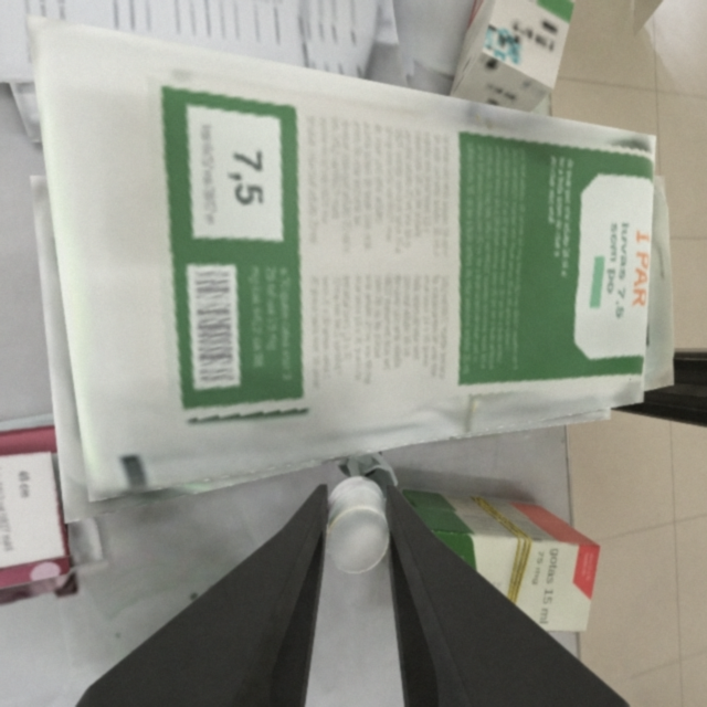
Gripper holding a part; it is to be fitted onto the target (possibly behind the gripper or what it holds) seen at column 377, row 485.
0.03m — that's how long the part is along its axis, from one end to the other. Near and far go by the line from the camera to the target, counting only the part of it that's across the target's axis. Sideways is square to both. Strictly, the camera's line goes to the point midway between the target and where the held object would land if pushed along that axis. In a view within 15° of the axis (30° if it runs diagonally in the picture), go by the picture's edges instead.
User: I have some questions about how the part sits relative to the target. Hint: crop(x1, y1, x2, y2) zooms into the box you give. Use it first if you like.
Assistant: crop(250, 430, 440, 620)
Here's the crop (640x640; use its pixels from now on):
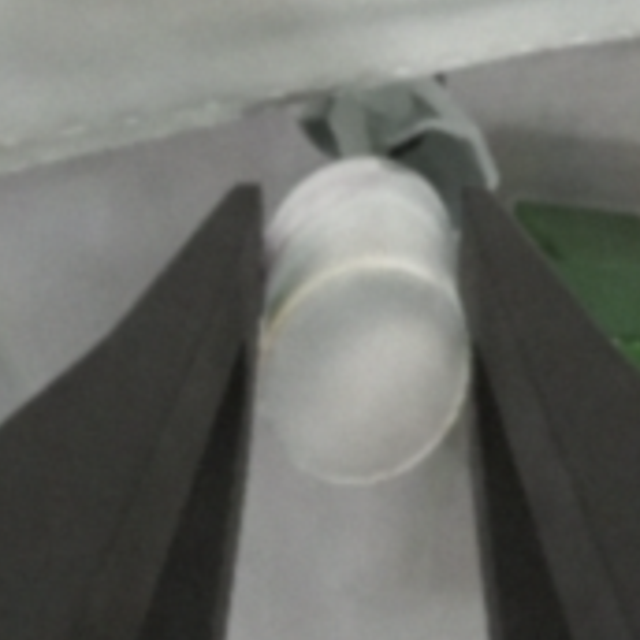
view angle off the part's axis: 19°
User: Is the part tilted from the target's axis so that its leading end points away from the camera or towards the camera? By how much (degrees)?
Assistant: 13° away
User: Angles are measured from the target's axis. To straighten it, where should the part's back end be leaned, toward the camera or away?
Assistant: It should be leaned away from the camera.
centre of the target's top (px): (431, 186)
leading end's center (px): (356, 250)
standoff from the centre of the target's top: 6 mm
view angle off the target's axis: 29°
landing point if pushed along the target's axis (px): (345, 222)
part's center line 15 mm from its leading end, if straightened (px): (386, 328)
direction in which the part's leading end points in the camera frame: [-0.02, 0.16, 0.99]
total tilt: 14°
